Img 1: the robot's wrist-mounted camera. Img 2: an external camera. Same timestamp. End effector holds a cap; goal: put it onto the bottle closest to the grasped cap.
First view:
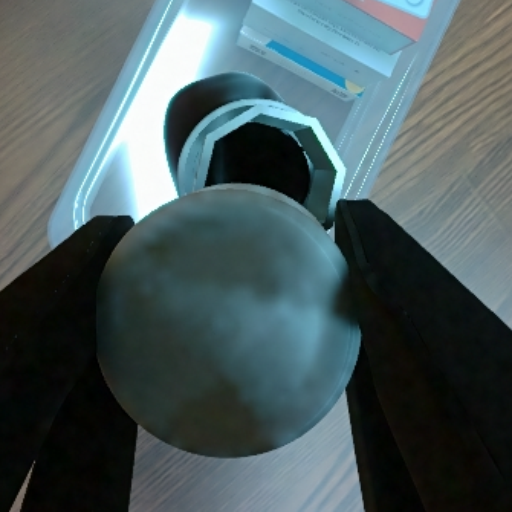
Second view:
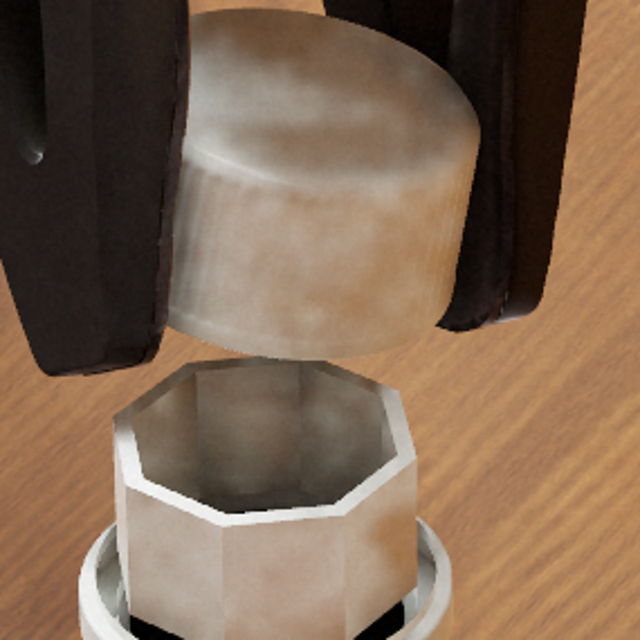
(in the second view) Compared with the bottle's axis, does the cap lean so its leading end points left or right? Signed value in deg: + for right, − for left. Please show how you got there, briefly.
Leading end at (269, 260)
10 mm back along its center line: (290, 153)
If it were straight, that would be at (268, 153)
The difference has a component of 22.6 px right
At about 12.6 px/mm, that's 22.6 / 12.6 = 1.8 mm
Its tail end leans asin(1.8 / 10) = 10° that way, so its leading end points left
Answer: -10
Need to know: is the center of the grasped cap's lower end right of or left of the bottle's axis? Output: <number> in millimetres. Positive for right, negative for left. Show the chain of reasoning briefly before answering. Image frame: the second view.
Leading end at (269, 260), bottle at (263, 436)
Gap along the axis ≈ 6.2 mm
Pushed straight on, it lands at (271, 325)
Its miss has a component of 9.2 px right
Scale that way ≈ 12.57 px/mm
Offset = 9.2 / 12.57 = 0.7 mm
Answer: 0.7
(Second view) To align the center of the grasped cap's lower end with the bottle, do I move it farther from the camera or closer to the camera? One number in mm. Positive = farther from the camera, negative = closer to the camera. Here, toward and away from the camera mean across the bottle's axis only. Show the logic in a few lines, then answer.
Leading end at (269, 260), bottle at (263, 436)
Gap along the axis ≈ 6.2 mm
Pushed straight on, it lands at (271, 325)
Its miss has a component of 111.3 px farther from the camera
Scale that way ≈ 7.02 px/mm
Offset = 111.3 / 7.02 = 15.9 mm
Answer: -15.9
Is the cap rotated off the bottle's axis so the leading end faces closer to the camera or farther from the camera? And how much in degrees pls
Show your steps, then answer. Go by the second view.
If it were straight, the cap would be seen about 57° from end-on
It's seen about 59° from end-on
Its tail end leans 59 - 57 = 2° farther from the camera, so its leading end points closer to the camera
Answer: closer, 2°
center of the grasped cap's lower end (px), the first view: (236, 288)
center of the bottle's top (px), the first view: (271, 182)
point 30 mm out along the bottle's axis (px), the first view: (334, 199)
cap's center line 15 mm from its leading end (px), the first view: (226, 325)
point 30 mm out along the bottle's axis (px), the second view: (257, 107)
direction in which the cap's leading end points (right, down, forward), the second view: [-0.19, 0.87, 0.46]
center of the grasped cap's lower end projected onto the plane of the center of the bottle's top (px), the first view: (232, 277)
